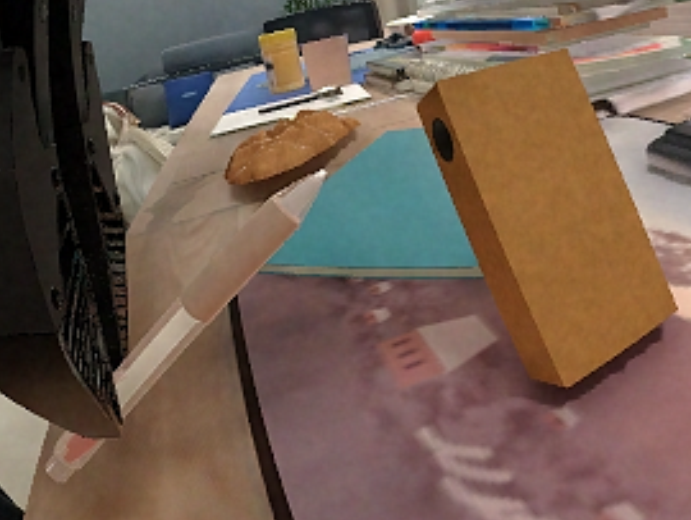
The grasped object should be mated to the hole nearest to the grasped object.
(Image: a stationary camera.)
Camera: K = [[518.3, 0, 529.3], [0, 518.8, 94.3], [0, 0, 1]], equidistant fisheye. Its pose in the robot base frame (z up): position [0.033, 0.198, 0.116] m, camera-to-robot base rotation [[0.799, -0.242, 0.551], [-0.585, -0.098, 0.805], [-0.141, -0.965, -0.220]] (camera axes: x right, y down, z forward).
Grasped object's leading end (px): [324, 171]
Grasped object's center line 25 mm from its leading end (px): [257, 241]
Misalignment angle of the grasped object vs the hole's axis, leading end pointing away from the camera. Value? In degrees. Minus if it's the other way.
-13
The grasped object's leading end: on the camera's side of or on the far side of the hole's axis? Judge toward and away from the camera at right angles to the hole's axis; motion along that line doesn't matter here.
Camera's side
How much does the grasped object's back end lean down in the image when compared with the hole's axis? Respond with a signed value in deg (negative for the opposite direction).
27
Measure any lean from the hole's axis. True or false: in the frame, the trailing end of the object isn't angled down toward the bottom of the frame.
False
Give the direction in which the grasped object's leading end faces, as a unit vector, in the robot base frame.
[0.87, -0.05, 0.49]
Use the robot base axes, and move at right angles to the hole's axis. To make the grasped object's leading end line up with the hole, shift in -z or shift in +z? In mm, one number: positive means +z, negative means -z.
-3.1
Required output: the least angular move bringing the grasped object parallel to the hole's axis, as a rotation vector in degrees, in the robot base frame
[0, 29, 3]
